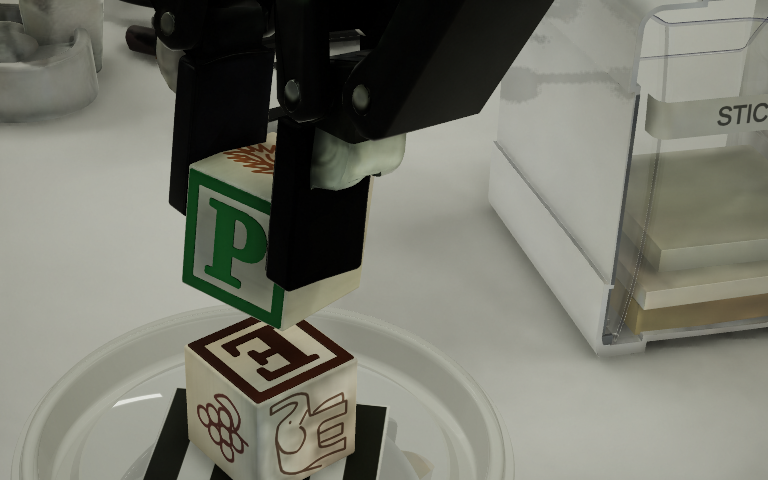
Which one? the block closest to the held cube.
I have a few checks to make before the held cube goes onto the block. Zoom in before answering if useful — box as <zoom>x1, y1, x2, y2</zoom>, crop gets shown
<zoom>190, 140, 520, 470</zoom>
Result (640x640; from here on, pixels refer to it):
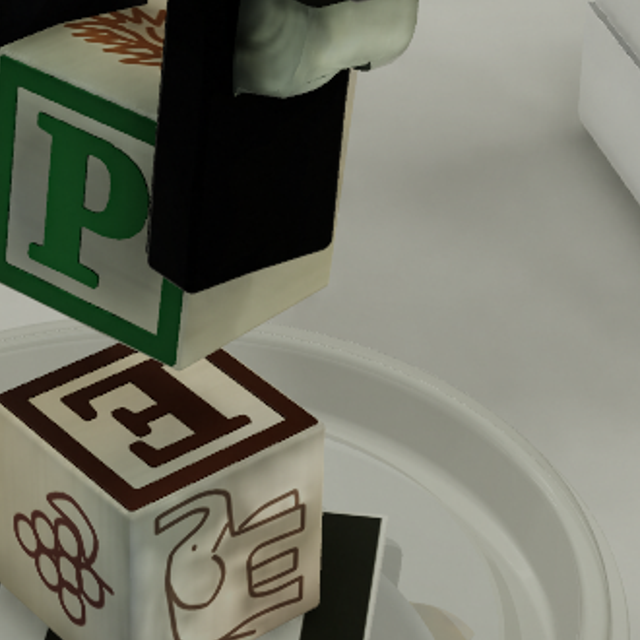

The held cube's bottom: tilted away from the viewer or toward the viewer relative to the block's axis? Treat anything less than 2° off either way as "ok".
Toward

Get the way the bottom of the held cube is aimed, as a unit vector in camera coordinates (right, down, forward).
[-0.13, 0.88, 0.45]

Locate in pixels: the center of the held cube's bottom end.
[158, 282]

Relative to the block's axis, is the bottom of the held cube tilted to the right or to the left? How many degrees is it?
5° left

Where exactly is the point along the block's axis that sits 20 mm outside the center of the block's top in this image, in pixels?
[155, 270]

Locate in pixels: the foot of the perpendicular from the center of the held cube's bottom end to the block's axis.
[155, 283]

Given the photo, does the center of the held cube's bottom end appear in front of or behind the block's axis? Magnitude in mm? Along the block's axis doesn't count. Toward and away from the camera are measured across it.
0.3 mm behind

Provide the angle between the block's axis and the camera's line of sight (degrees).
54

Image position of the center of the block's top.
[156, 408]

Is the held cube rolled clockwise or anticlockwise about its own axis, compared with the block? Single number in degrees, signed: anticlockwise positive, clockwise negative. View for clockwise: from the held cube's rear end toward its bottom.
14

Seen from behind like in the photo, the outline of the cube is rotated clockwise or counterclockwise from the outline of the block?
counterclockwise

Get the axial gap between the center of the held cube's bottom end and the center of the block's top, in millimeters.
18.2
